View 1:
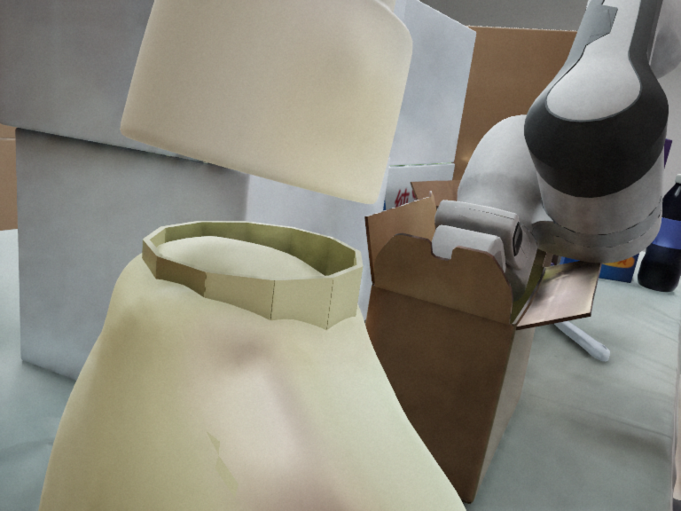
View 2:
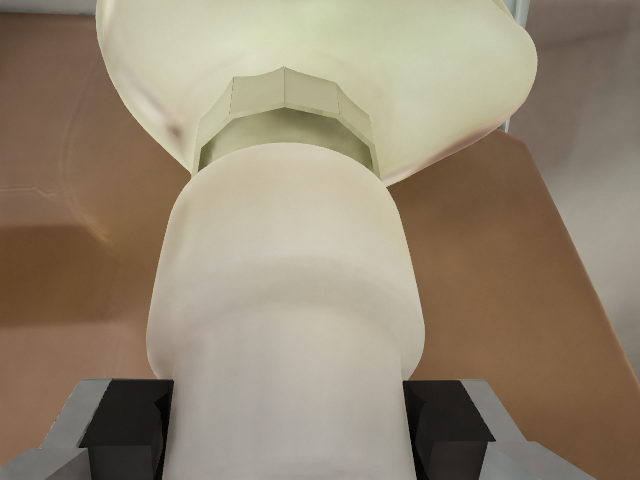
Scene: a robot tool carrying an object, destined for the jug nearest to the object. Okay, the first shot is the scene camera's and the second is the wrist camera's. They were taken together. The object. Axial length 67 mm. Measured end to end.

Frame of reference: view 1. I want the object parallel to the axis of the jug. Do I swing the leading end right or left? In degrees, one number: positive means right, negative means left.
9
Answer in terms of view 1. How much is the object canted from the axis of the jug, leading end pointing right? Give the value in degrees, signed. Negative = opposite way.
-9
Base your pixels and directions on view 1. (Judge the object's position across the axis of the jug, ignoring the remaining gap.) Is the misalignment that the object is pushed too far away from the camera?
No
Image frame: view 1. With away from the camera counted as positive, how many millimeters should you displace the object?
1.9 mm
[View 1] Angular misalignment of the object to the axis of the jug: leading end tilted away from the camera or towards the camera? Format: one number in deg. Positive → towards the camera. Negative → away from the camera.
6
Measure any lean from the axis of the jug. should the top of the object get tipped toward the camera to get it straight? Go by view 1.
yes
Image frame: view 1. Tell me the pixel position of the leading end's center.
(252, 171)
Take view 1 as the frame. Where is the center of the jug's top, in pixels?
(257, 245)
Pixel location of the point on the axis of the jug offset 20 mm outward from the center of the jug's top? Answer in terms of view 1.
(265, 161)
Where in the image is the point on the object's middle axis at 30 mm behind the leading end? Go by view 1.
(286, 38)
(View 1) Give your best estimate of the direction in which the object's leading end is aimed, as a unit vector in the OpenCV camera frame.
[-0.27, 0.96, 0.12]
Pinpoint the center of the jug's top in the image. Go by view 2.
(287, 182)
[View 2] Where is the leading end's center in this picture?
(286, 240)
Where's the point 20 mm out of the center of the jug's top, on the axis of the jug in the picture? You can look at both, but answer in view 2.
(287, 240)
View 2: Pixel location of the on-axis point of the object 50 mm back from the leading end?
(289, 425)
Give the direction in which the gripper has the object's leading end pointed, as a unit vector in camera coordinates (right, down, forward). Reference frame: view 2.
[-0.06, -0.64, 0.76]
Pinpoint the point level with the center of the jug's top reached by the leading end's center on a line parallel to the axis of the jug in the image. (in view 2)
(286, 191)
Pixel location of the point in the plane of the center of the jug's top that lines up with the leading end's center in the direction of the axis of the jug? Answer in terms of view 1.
(245, 246)
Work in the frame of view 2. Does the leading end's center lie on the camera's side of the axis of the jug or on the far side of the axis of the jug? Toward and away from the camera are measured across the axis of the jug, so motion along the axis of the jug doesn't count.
far side
